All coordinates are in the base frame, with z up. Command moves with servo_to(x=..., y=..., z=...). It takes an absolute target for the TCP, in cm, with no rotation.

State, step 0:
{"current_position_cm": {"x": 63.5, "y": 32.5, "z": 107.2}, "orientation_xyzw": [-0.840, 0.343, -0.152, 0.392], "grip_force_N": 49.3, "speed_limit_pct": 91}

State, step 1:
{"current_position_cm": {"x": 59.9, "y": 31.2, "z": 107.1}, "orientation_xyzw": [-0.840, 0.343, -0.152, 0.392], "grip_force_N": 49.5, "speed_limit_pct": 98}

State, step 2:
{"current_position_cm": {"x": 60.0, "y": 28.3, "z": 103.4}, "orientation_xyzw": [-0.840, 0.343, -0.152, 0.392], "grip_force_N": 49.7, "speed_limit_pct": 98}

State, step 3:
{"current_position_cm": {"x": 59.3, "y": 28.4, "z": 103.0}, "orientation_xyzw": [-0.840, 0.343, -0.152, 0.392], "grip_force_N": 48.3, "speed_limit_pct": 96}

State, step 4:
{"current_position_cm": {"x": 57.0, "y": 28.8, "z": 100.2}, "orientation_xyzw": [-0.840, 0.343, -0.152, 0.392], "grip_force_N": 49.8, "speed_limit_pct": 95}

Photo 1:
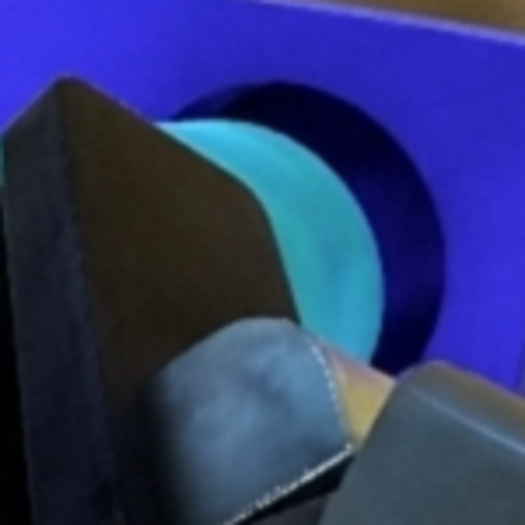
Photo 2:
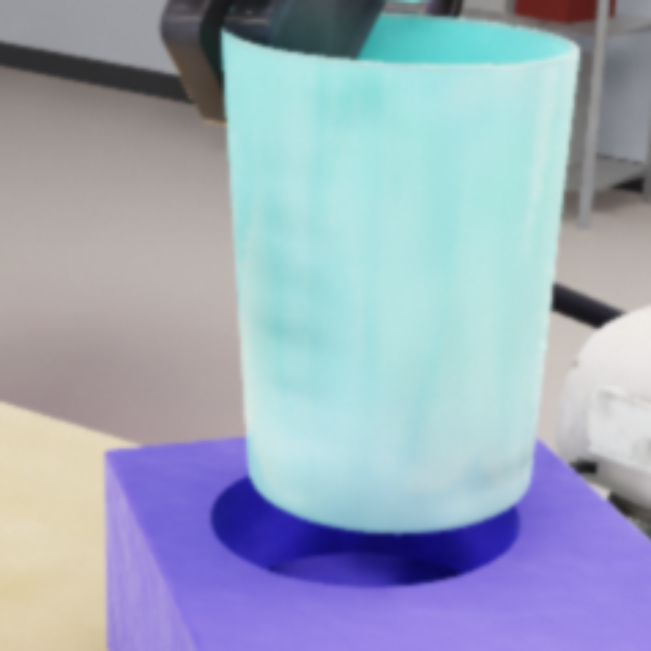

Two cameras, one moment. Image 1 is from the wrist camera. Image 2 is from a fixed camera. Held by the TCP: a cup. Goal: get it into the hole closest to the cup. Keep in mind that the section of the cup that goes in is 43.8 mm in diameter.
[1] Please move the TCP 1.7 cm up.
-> servo_to(x=57.0, y=28.8, z=101.9)
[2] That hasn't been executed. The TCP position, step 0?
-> {"x": 63.5, "y": 32.5, "z": 107.2}
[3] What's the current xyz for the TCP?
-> {"x": 57.0, "y": 28.8, "z": 100.2}
